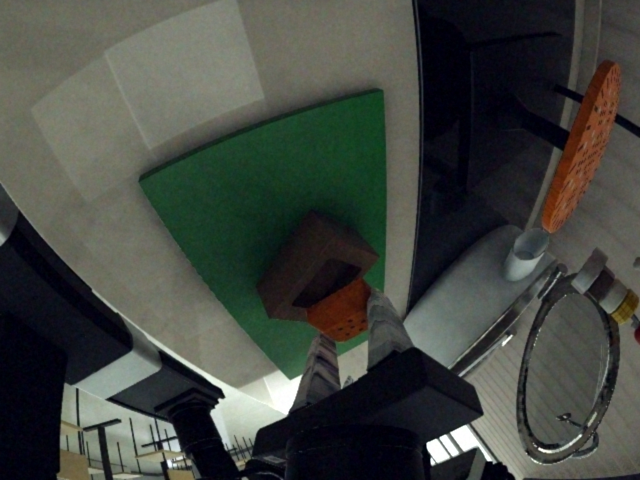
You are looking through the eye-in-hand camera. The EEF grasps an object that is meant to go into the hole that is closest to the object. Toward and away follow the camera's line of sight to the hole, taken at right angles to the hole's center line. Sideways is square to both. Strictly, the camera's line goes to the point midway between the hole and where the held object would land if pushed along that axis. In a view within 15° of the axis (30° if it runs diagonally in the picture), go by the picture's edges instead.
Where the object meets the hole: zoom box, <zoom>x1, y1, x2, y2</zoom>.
<zoom>250, 210, 400, 360</zoom>
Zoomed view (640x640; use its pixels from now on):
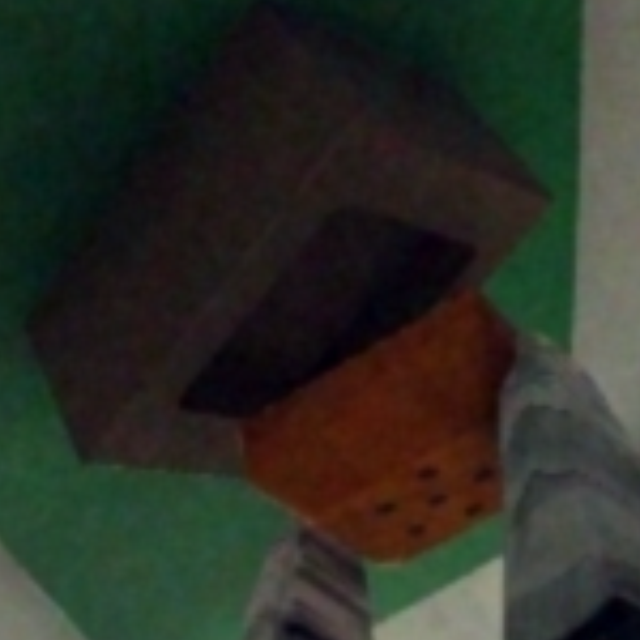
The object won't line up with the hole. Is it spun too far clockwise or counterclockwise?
It's spun 17° too far clockwise.
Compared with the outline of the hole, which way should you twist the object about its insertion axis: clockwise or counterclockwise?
Twist it counterclockwise.
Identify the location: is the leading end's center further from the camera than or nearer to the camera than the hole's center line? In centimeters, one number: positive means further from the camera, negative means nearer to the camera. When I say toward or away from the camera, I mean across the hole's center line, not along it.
0.65
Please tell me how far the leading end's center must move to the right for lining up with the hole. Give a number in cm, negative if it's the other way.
-0.33
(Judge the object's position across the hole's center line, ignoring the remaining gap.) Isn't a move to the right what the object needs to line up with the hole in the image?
No
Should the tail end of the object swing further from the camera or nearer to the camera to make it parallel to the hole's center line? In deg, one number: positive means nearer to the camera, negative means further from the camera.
-8
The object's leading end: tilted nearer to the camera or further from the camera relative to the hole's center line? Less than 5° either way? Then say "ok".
further
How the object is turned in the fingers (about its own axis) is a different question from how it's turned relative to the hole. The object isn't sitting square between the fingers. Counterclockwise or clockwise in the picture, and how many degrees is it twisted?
Clockwise, 15°
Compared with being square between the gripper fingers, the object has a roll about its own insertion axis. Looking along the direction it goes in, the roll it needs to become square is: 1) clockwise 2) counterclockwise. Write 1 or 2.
2
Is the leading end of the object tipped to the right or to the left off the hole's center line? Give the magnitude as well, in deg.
right, 13°
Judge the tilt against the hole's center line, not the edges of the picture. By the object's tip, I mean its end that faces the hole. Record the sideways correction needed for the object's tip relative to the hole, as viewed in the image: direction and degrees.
Left, 13°
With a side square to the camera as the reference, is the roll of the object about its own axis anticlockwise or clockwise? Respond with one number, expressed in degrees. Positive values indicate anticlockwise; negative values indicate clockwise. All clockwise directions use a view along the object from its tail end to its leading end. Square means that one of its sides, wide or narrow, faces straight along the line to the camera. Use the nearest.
19
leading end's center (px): (405, 403)
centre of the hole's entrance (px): (331, 328)
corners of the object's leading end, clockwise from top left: (232, 420), (472, 280), (565, 383), (350, 503)
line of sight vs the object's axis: 54°
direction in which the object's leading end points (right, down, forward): [-0.19, -0.61, 0.77]
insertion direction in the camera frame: [-0.44, -0.59, 0.67]
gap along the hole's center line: 1.55 cm
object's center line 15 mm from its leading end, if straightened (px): (454, 474)
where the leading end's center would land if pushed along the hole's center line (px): (359, 335)
